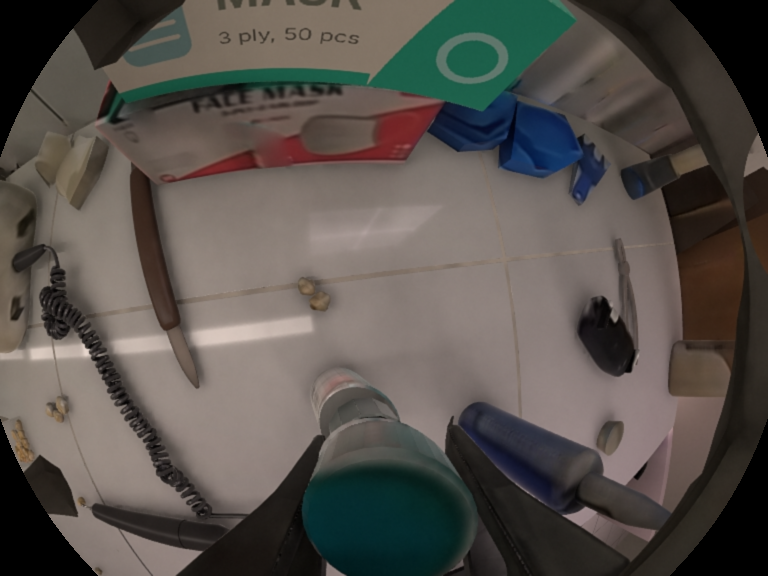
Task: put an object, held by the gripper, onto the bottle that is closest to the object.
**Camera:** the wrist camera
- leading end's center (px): (385, 486)
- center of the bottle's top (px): (372, 448)
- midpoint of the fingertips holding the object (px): (387, 442)
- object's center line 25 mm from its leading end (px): (382, 542)
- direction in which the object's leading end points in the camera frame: [0.03, 0.19, 0.98]
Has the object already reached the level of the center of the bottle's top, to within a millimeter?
no
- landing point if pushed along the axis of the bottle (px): (363, 438)
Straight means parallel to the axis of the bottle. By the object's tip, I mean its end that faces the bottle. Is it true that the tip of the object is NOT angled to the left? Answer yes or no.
yes
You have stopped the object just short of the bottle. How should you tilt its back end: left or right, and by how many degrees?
Right, 12°
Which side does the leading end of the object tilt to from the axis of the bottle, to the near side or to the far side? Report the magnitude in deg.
far side, 11°
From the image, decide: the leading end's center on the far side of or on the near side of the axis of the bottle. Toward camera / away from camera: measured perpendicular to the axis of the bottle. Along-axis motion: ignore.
near side
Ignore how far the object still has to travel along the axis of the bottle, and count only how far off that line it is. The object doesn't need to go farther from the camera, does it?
Yes, it does.
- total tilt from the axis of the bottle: 16°
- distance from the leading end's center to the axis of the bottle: 5.7 mm
